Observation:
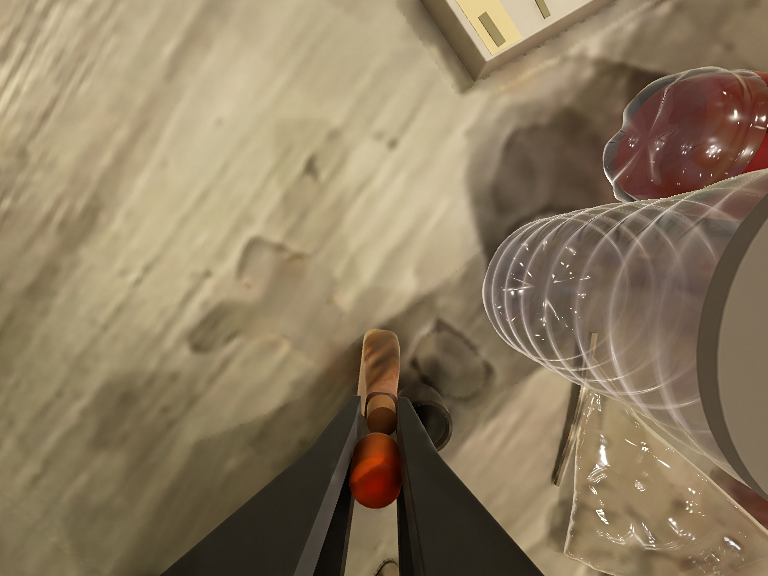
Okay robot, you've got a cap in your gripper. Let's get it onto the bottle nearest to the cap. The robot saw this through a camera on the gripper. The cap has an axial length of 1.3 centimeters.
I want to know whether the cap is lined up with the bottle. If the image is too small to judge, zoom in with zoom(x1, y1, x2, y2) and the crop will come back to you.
zoom(300, 390, 450, 540)
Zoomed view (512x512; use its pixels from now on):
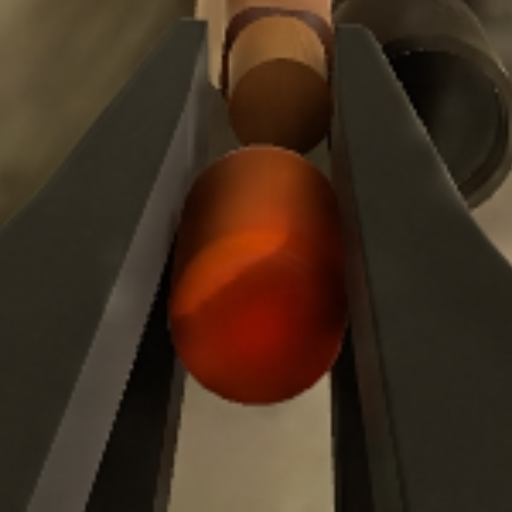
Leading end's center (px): [262, 219]
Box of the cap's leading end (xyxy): [181, 139, 342, 299]
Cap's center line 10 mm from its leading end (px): [258, 296]
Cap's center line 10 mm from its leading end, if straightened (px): [265, 304]
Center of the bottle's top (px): [281, 109]
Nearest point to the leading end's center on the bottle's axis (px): [287, 181]
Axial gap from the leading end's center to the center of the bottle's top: 11.5 mm
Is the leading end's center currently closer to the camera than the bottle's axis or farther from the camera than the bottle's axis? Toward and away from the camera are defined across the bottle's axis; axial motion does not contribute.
Farther
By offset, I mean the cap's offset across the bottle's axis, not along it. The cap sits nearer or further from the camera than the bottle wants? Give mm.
Further, 2.9 mm.
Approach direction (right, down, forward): [-0.05, -0.08, 1.00]
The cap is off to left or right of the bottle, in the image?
Left
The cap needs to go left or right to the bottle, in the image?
Right
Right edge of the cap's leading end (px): [343, 214]
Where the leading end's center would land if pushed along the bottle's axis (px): [258, 143]
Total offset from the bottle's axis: 3.6 mm
